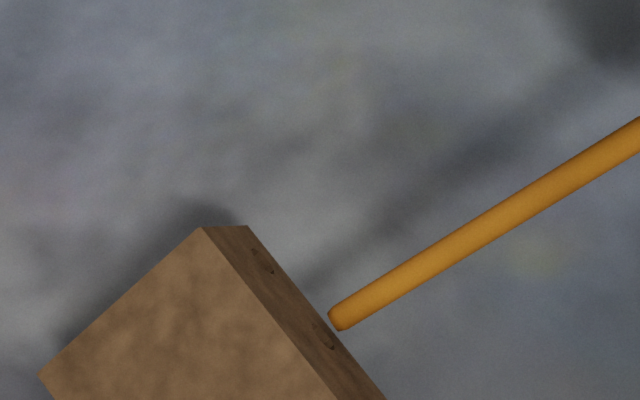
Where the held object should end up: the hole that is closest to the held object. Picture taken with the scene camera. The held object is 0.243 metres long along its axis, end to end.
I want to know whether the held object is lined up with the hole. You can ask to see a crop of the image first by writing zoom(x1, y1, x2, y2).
zoom(280, 210, 450, 380)
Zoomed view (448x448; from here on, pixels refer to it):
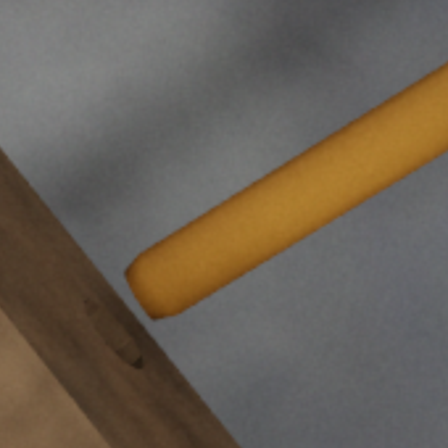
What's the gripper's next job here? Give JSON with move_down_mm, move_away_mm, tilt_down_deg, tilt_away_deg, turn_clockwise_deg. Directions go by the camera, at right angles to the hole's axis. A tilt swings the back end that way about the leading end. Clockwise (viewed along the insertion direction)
{"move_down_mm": 1.1, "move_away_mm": -3.4, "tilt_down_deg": -9, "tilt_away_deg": -5, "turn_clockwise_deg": 0}
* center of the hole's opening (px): (114, 334)
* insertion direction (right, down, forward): [-0.74, 0.65, 0.19]
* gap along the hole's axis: 3 mm
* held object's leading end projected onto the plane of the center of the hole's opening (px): (113, 317)
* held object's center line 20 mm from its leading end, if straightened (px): (307, 153)
